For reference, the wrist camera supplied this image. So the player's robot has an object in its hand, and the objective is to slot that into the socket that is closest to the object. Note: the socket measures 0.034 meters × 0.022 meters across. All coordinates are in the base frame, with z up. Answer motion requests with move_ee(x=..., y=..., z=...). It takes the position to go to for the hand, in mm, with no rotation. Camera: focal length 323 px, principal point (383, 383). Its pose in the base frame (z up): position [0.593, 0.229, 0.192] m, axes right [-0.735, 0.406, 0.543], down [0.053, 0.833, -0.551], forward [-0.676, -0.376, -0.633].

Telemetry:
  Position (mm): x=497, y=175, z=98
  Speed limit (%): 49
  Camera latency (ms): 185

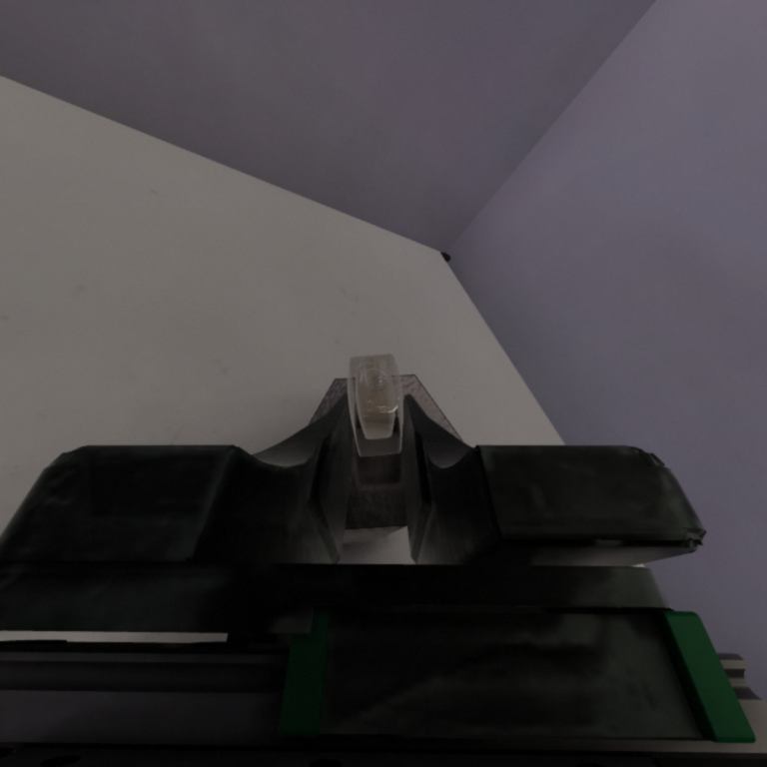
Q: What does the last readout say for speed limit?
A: 49%
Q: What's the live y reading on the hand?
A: 175
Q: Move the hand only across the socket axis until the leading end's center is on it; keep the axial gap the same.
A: move_ee(x=499, y=185, z=95)
